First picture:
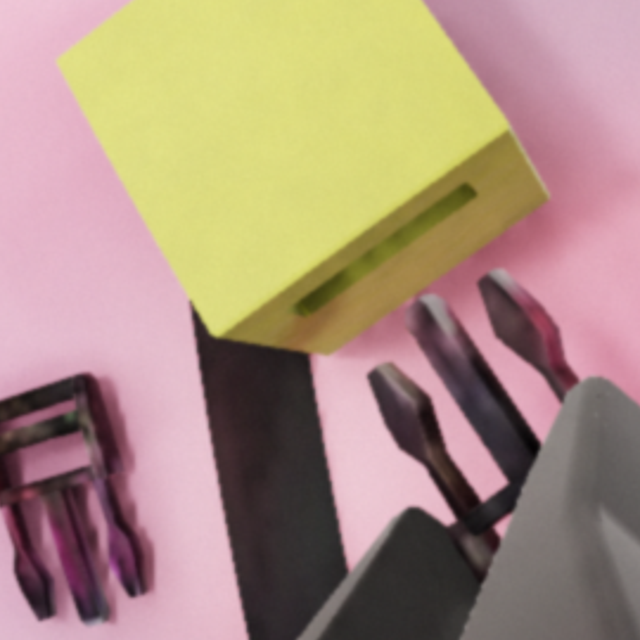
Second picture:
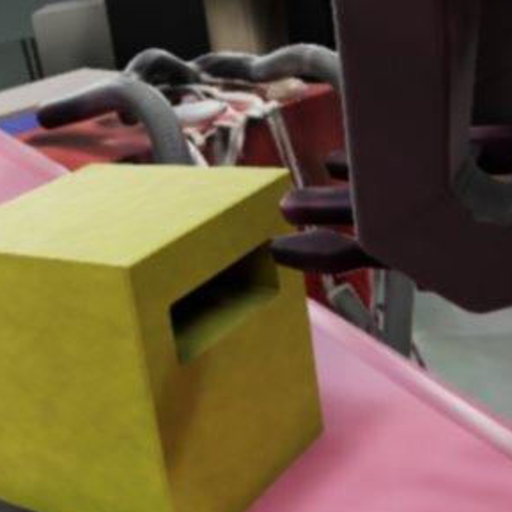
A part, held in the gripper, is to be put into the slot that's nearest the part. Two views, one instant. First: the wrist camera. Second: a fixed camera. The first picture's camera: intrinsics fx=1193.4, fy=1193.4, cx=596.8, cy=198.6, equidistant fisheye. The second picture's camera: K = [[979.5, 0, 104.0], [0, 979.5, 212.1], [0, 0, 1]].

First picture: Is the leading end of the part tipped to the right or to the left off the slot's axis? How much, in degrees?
1° right
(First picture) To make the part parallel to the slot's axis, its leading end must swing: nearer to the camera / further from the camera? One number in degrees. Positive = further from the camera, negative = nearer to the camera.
-3
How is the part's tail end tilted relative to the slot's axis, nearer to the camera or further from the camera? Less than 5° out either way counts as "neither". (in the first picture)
neither
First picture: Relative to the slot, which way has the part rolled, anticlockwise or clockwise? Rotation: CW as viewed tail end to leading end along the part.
Anticlockwise
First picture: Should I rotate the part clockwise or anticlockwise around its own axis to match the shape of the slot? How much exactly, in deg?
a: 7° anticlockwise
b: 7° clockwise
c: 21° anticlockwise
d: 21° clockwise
d
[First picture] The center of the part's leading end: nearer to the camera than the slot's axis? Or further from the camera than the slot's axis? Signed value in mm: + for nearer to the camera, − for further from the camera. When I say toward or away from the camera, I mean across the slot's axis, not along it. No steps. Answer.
13
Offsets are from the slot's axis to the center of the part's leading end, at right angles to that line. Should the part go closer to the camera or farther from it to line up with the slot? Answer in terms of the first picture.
Farther
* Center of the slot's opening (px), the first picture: x=383, y=252
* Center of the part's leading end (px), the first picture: x=419, y=302
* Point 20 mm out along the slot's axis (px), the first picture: x=481, y=397
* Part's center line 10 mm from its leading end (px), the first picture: x=472, y=384
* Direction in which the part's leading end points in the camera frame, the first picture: [-0.56, -0.79, 0.24]
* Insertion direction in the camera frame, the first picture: [-0.58, -0.80, 0.18]
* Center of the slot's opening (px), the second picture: x=228, y=299
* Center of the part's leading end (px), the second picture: x=287, y=206
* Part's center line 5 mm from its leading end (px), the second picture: x=322, y=206
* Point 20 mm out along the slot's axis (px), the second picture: x=368, y=317
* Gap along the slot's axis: 10 mm
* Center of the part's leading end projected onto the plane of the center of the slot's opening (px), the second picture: x=222, y=203
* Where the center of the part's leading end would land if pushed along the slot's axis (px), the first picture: x=367, y=225
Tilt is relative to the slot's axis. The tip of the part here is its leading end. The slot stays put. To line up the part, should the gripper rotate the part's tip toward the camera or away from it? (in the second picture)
Rotate the tip 2° toward the camera.
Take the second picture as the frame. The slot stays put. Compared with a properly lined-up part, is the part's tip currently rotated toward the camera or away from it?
The tip is rotated 2° away from the camera.
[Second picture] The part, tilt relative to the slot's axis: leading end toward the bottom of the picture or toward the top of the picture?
Down
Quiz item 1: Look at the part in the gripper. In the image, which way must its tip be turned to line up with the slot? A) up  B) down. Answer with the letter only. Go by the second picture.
A
